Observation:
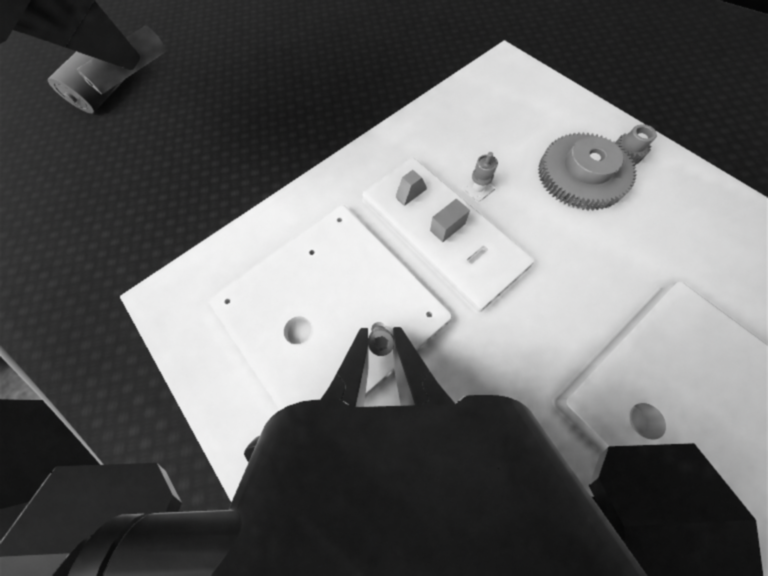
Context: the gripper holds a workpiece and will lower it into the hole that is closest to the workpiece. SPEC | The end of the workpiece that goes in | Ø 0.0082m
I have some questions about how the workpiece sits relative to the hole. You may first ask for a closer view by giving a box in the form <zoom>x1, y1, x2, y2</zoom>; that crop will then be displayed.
<zoom>350, 270, 450, 370</zoom>
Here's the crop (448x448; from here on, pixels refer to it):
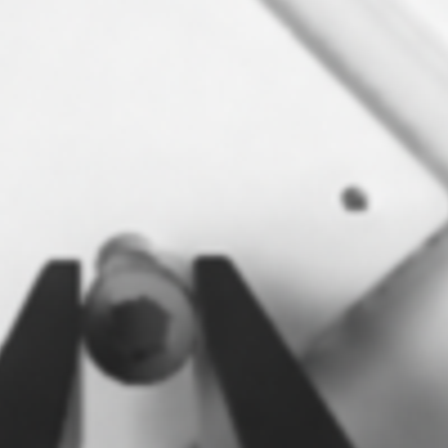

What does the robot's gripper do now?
Swing the workpiece's rear end 5.0 deg left and 23.9 deg up in the image, pivoting on its leading end. Shift the workpiece 1 mm left and 3 mm up in the image. Then slide it straight in.
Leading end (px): (132, 280)
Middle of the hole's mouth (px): (129, 265)
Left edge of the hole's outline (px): (95, 265)
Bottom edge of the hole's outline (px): (129, 298)
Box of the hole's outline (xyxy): [96, 232, 162, 297]
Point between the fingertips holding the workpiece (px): (135, 287)
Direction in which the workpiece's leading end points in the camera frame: [-0.04, -0.05, 1.00]

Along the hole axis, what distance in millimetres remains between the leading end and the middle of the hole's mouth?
Hard to tell when looking along the axis: probably 0 to 9 mm. A side view would settle it.
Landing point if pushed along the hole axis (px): (134, 286)
